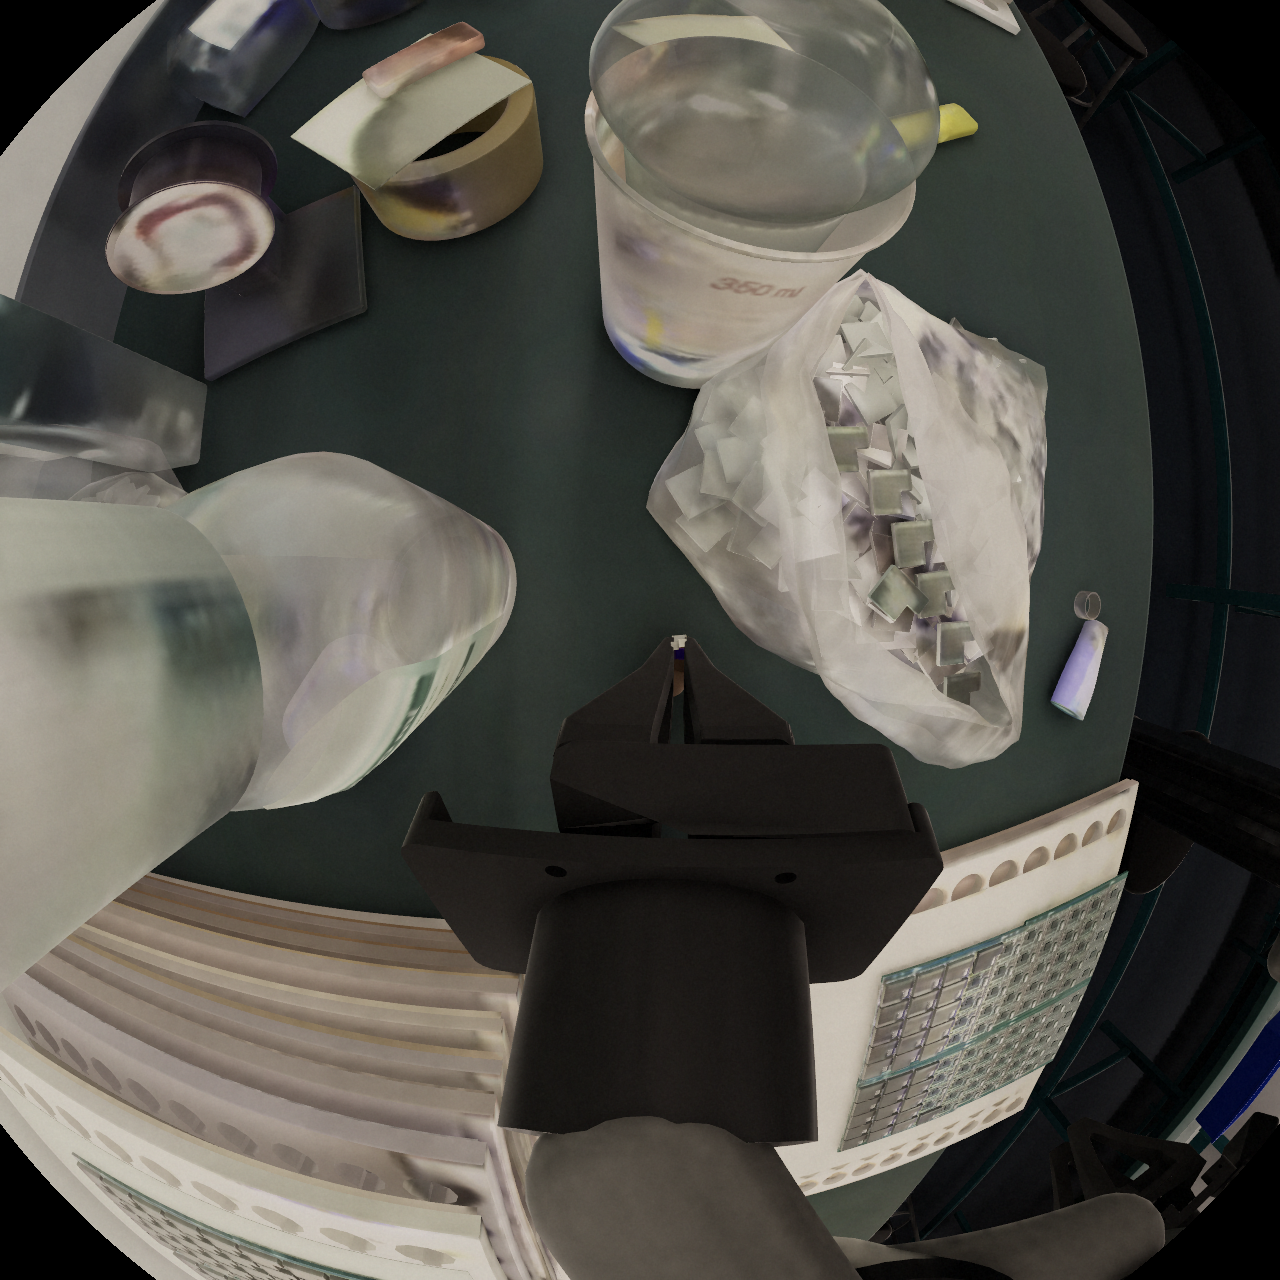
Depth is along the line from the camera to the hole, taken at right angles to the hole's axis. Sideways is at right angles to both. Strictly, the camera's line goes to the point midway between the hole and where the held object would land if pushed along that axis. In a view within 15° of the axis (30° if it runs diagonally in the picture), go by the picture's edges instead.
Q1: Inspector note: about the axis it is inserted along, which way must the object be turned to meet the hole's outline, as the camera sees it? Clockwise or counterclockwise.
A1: clockwise
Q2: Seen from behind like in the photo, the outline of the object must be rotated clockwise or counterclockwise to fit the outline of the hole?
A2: clockwise
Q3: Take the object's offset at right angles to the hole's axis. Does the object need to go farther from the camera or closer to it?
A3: Closer to the camera, by 1 mm.
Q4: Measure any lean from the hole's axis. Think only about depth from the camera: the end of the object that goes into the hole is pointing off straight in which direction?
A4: Away from the camera
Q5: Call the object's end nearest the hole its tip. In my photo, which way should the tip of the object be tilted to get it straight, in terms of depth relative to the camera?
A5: Toward the camera
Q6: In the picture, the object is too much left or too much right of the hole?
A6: Too much left
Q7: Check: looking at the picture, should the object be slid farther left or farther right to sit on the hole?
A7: Farther right
